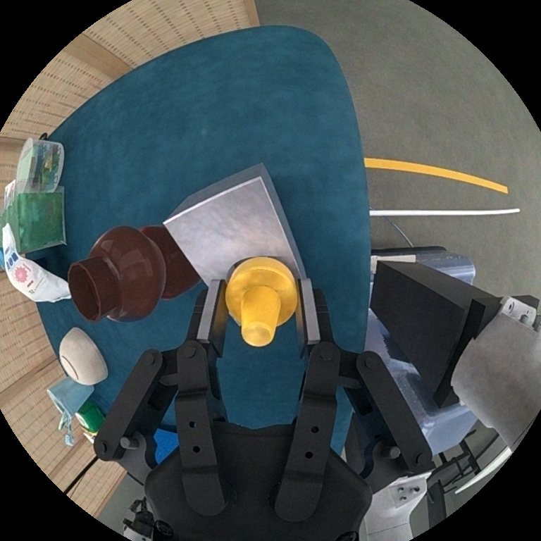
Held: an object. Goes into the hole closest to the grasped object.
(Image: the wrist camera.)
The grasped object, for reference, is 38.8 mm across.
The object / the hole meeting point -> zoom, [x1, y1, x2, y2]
[210, 220, 380, 390]
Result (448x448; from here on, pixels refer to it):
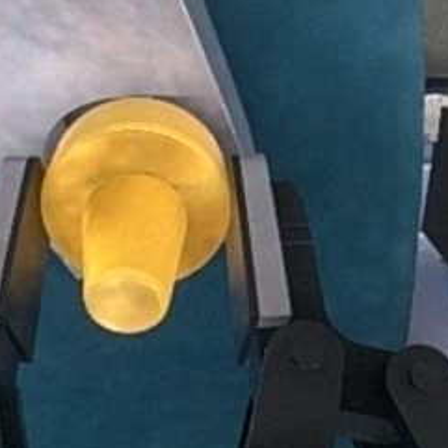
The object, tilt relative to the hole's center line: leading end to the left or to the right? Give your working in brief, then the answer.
Leading end at (138, 176)
30 mm back along its center line: (131, 252)
If it were straight, that would be at (137, 282)
The difference has a component of 7.1 px to the left
At about 5.44 px/mm, that's 7.1 / 5.44 = 1.3 mm
Its back end leans asin(1.3 / 30) = 2° that way, so its leading end points to the right
So: Right
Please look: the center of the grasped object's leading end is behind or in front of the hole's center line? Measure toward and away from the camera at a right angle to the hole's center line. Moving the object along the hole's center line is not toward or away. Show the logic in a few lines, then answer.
Leading end at (138, 176), hole at (123, 165)
Gap along the axis ≈ 8.0 mm
Pushed straight in, it lands at (139, 153)
Its miss has a component of 12.2 px toward the viewer
Scale that way ≈ 3.14 px/mm
Offset = 12.2 / 3.14 = 3.9 mm
So: In front
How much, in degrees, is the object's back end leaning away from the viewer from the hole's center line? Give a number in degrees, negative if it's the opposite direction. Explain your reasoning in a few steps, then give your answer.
If it were straight, the object would be seen about 42° from end-on
It's seen about 28° from end-on
Its back end leans 42 - 28 = 14° toward the viewer, so its leading end points away from the viewer
So: -14
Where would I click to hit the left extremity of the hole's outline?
(42, 161)
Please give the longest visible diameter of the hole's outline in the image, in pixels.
163 px
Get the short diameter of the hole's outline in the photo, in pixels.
122 px
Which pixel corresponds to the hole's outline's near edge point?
(125, 97)
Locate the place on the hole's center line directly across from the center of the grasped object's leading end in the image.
(122, 187)
